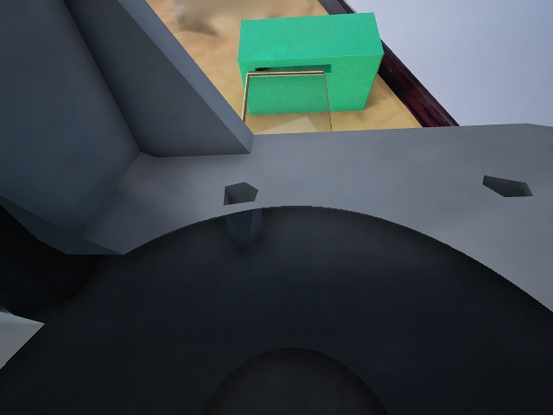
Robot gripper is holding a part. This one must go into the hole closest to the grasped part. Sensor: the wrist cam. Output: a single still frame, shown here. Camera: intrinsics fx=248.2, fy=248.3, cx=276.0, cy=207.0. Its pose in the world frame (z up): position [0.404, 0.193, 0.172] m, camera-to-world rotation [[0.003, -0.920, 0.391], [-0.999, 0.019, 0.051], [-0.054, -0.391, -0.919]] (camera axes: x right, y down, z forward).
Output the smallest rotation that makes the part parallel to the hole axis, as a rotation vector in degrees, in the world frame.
[0, -3, 0]

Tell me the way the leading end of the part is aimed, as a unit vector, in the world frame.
[1.00, -0.01, -0.05]

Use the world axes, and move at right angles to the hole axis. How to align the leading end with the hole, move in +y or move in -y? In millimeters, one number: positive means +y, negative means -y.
-5.5

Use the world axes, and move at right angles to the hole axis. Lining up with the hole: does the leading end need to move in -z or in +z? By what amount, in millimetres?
-z, 13.0 mm

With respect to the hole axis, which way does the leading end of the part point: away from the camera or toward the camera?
Away

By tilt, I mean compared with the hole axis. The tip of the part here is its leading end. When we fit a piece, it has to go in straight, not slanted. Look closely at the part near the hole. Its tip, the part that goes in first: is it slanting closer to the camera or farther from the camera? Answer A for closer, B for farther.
B

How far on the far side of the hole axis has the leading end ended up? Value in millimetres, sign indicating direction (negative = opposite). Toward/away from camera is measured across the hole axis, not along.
-13.1
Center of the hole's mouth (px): (293,70)
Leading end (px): (285,71)
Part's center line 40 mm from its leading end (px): (286,115)
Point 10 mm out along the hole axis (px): (293,80)
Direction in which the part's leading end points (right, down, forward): [0.01, -0.90, 0.43]
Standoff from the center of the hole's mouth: 16.9 mm
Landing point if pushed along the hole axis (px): (285,53)
